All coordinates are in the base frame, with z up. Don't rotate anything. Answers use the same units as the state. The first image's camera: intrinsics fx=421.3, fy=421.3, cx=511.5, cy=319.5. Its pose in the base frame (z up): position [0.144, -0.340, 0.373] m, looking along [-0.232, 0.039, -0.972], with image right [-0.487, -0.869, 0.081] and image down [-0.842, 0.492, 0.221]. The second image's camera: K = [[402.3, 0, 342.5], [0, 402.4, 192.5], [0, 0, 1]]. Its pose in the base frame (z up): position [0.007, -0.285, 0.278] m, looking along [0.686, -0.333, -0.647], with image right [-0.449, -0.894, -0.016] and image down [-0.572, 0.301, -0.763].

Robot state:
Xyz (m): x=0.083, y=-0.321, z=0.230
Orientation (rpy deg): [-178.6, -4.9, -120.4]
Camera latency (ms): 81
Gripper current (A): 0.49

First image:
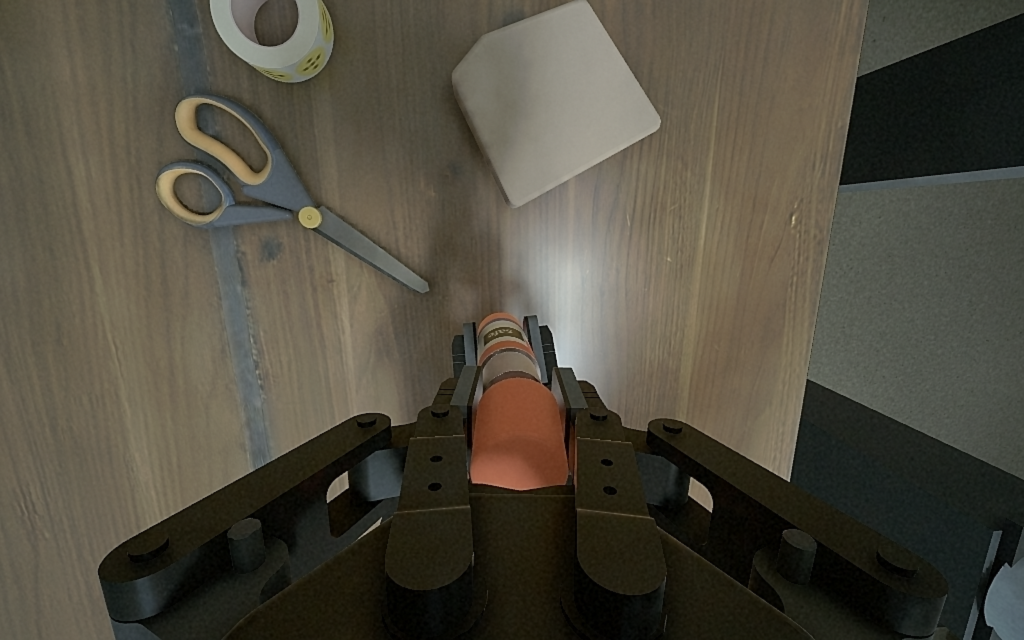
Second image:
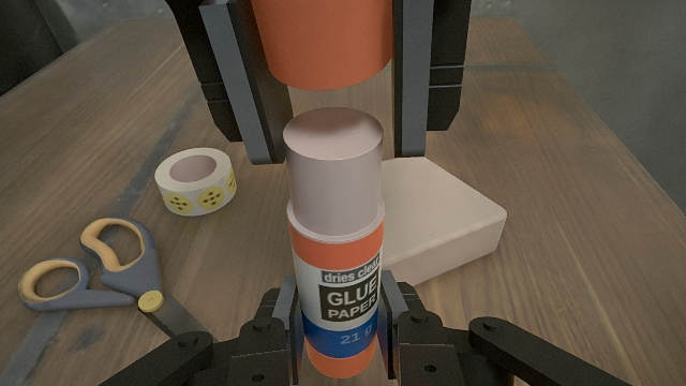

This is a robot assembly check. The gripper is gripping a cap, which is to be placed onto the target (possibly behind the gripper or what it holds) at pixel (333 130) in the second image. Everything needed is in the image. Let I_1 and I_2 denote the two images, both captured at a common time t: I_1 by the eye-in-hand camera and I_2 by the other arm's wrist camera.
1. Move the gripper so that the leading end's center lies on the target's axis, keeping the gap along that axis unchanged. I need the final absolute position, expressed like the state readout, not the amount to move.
x=0.080, y=-0.320, z=0.230

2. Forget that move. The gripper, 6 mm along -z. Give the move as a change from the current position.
x=0.000, y=0.000, z=-0.006
